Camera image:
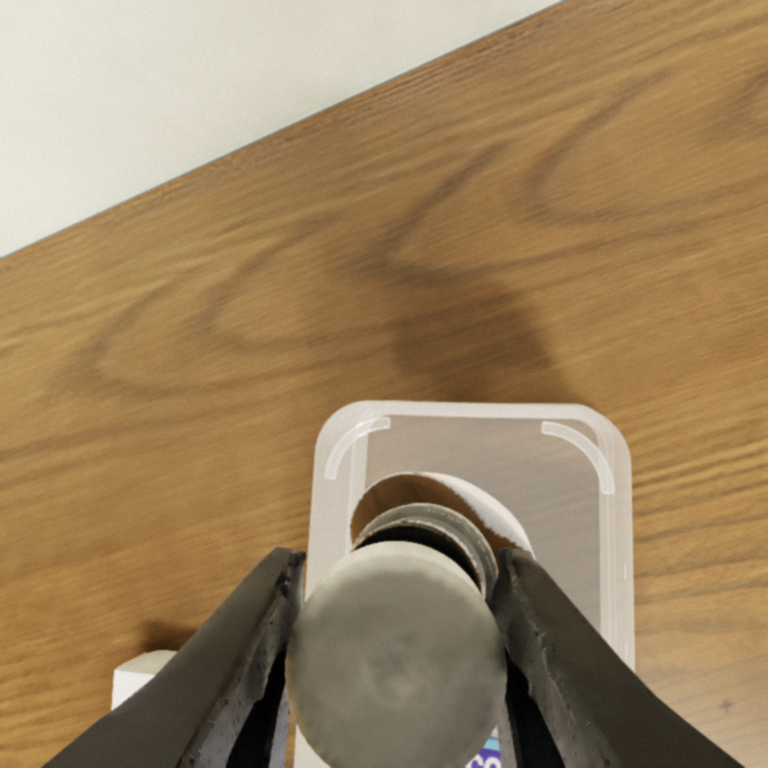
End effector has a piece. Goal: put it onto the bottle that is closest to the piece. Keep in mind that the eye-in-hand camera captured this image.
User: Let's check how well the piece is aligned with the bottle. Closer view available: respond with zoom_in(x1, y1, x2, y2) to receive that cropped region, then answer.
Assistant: zoom_in(240, 408, 600, 768)
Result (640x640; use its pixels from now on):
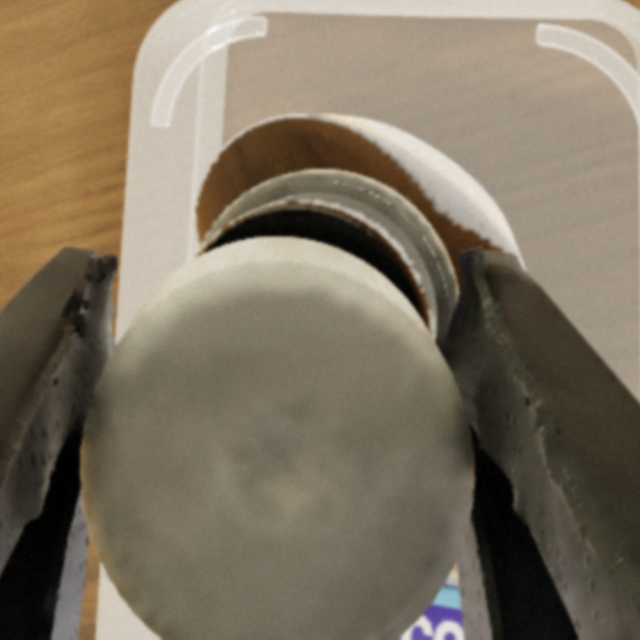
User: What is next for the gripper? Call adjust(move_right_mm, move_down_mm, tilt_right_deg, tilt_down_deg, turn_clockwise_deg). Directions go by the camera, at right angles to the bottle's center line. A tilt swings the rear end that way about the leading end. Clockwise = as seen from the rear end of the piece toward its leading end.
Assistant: adjust(0.6, -5.1, -11, 0, 0)
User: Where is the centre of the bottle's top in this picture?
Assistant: (297,337)
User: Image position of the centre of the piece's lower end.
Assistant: (277,412)
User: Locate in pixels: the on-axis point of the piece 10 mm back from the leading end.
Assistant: (276,447)
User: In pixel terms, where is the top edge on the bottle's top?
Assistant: (296,202)
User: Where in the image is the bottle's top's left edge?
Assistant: (170,332)
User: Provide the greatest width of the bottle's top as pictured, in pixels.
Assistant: 278
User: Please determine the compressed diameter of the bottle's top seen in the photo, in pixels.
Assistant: 255
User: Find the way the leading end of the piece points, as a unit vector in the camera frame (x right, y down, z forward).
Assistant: [0.03, 0.15, 0.99]
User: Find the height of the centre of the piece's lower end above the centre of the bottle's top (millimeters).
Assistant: 6.4
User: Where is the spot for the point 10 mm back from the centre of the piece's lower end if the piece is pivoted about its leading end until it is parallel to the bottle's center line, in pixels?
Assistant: (253,447)
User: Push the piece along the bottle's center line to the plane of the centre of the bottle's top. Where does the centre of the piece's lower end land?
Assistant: (290,393)
